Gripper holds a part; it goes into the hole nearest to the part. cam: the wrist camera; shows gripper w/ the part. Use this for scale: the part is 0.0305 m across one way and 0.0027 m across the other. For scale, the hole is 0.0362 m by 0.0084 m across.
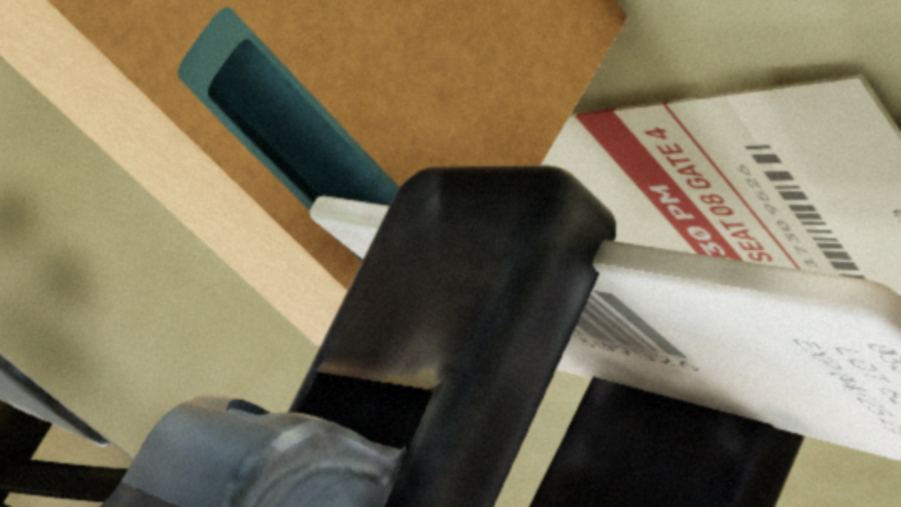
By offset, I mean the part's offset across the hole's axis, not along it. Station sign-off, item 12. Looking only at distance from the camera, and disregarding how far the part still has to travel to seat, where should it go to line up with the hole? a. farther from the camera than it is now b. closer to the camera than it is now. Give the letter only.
b
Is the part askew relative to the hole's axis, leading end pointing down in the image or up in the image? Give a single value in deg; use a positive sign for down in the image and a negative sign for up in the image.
-3.5
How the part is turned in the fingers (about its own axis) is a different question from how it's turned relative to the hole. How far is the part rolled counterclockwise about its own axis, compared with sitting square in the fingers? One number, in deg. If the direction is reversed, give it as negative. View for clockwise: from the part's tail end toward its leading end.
+0.8
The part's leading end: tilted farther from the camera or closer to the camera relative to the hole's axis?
farther
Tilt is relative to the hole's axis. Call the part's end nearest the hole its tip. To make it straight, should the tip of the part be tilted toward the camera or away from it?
The tip should be tilted 1.9° toward the camera.
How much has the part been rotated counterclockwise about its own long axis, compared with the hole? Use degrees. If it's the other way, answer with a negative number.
+6.0
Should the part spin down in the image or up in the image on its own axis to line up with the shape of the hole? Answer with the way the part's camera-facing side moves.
up
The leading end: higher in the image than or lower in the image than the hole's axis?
lower
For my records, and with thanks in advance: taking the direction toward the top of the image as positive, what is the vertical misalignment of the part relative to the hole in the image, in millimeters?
-11.4 mm
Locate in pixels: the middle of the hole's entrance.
[326, 169]
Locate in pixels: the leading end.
[397, 274]
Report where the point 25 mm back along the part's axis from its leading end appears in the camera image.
[556, 310]
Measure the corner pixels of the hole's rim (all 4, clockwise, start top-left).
[244, 34], [435, 236], [401, 291], [202, 92]
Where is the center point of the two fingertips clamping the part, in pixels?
[619, 291]
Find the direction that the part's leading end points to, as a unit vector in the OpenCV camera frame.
[-0.52, -0.09, 0.85]
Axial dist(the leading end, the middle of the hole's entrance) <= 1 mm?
no
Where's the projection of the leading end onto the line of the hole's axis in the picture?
[357, 169]
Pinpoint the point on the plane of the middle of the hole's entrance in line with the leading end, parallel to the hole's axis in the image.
[365, 270]
